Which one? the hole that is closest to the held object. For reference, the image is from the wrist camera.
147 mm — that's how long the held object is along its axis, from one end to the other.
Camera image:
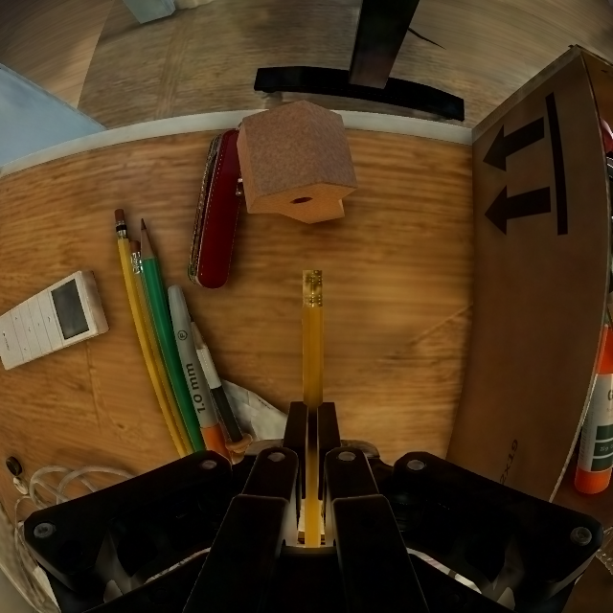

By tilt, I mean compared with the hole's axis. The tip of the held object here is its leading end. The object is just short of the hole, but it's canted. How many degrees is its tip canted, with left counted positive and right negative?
-10°
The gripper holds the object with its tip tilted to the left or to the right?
The tip is tilted to the right.
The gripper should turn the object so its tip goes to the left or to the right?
So the tip goes to the left.
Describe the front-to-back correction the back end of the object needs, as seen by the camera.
Leaning away from the camera
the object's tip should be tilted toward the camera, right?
yes
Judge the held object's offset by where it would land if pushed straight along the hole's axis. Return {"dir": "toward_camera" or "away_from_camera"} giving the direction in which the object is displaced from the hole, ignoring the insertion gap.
{"dir": "away_from_camera"}
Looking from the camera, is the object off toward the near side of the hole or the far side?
Far side
